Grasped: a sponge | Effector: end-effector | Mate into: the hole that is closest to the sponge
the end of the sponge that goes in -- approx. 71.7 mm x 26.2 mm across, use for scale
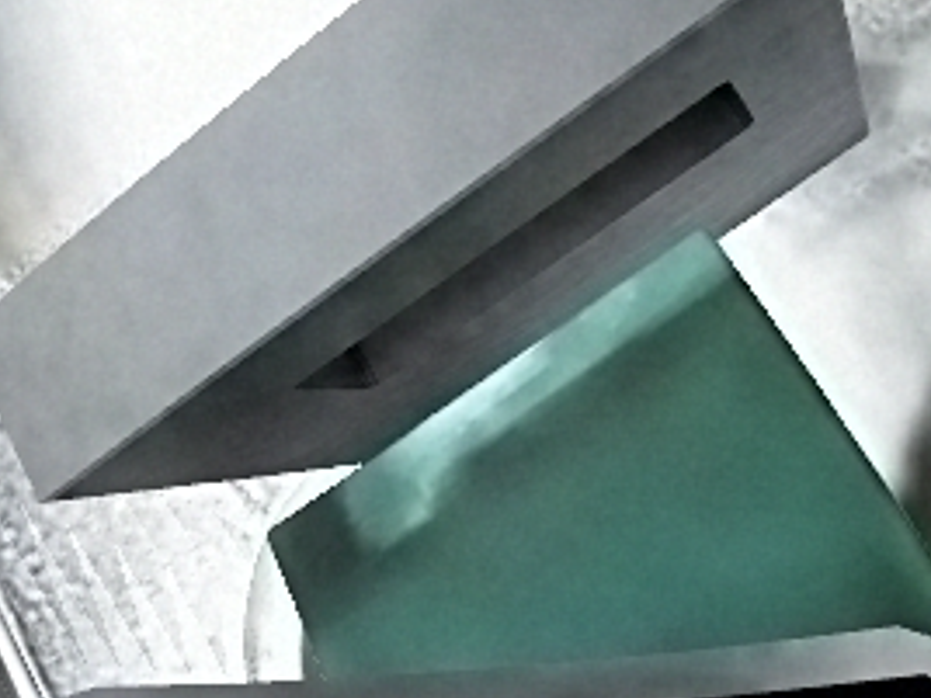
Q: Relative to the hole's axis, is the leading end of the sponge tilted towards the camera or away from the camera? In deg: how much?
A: 19° away
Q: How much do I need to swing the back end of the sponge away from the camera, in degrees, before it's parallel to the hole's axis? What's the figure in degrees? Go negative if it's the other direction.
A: 19
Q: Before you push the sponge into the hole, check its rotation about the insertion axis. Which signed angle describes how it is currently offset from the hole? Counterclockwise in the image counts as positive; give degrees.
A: -3°
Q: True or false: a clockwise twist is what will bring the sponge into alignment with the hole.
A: False
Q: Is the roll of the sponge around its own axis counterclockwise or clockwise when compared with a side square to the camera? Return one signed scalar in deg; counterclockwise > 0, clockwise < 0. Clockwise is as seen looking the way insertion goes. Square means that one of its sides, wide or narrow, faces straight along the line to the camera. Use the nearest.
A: 14
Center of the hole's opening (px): [530, 251]
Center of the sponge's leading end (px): [511, 411]
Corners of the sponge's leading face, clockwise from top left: [259, 530], [698, 217], [751, 293], [358, 566]
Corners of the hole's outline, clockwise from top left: [289, 389], [729, 78], [756, 122], [371, 389]
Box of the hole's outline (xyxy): [289, 78, 756, 389]
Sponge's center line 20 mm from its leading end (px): [577, 531]
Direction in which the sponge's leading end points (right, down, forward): [-0.38, -0.74, 0.55]
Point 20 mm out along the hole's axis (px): [605, 373]
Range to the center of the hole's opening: 17.3 cm
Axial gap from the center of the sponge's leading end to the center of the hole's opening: 17.9 mm
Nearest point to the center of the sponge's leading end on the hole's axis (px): [597, 360]
